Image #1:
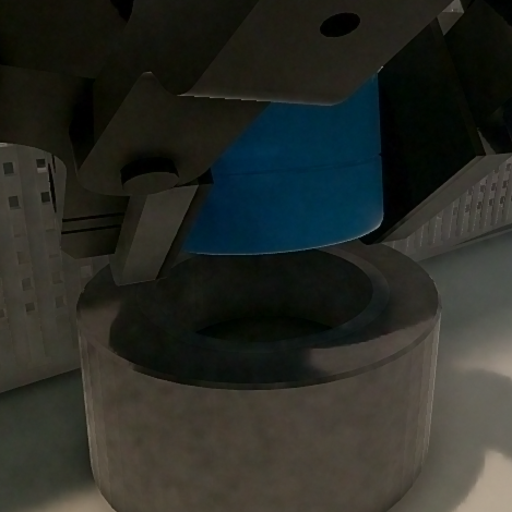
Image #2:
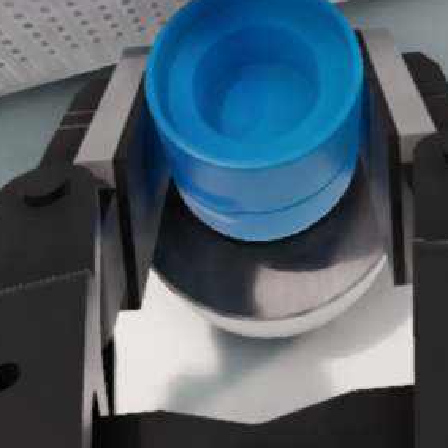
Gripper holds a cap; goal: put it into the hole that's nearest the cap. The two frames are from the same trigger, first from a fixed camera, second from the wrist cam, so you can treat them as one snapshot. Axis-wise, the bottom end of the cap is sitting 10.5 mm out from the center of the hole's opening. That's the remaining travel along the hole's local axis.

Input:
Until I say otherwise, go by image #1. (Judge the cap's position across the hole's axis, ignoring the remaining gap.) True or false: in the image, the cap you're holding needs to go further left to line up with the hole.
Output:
True
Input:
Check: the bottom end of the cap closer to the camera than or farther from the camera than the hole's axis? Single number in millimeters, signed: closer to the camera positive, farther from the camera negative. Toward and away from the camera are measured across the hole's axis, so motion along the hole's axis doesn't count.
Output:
3.0
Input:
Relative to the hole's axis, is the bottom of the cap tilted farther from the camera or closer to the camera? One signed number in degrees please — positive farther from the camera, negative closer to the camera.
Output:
-11
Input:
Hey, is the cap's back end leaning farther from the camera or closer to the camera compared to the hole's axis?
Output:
farther
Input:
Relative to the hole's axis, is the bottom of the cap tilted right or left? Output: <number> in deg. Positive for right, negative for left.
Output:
5
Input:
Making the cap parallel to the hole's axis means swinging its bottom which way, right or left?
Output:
left
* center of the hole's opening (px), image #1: [266, 286]
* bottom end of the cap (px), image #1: [278, 232]
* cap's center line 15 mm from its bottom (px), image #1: [269, 134]
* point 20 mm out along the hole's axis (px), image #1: [266, 167]
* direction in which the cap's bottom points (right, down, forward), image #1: [0.06, 0.98, 0.17]
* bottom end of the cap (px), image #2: [266, 144]
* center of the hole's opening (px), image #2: [265, 142]
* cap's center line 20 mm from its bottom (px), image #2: [256, 78]
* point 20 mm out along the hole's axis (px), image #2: [259, 106]
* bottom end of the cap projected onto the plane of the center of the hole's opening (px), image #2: [268, 161]
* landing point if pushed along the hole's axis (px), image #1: [277, 294]
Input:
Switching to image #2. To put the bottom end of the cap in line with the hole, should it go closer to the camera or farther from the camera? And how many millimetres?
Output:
farther, 3.5 mm
